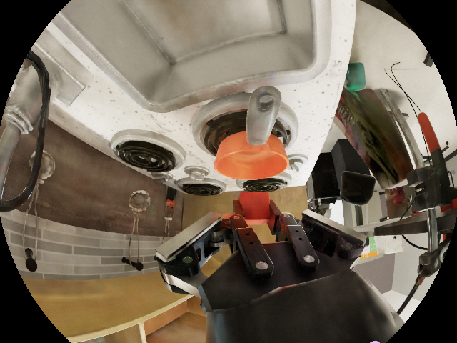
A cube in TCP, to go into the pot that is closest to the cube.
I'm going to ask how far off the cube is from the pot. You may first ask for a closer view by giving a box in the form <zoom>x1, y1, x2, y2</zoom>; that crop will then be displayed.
<zoom>170, 110, 310, 250</zoom>
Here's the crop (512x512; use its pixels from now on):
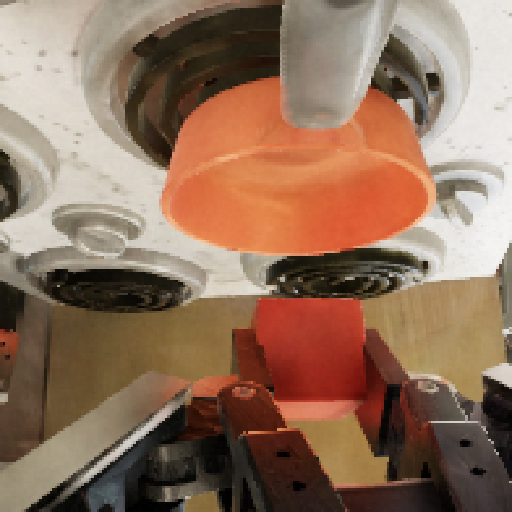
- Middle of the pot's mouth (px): (299, 211)
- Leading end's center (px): (301, 315)
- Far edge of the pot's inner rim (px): (300, 252)
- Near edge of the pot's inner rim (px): (296, 149)
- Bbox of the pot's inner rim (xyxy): [169, 150, 426, 252]
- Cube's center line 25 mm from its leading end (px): (305, 397)
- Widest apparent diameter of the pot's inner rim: 258 px
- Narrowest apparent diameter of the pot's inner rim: 102 px
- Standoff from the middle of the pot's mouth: 34.7 mm
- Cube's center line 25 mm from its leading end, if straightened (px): (302, 399)
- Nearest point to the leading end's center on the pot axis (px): (302, 317)
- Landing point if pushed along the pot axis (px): (298, 207)
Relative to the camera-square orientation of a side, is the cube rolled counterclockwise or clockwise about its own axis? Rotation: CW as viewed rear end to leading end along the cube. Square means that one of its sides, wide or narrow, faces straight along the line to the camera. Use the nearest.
Clockwise
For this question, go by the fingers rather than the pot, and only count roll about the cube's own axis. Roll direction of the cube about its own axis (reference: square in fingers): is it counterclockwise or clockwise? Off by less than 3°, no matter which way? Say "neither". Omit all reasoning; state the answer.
neither
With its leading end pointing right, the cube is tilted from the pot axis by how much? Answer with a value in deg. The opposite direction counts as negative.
-2
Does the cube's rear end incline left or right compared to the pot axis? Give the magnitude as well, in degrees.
Right, 2°
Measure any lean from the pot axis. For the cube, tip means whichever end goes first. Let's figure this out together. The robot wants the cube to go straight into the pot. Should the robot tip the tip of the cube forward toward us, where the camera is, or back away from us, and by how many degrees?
Forward toward us, 8 degrees.
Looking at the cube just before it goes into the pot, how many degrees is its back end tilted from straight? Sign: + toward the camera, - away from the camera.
+8°
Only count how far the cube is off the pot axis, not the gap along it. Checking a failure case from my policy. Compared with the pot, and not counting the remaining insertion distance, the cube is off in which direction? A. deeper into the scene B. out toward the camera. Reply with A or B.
B
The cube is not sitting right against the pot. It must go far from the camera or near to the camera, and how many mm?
Far from the camera, by 3.6 mm.
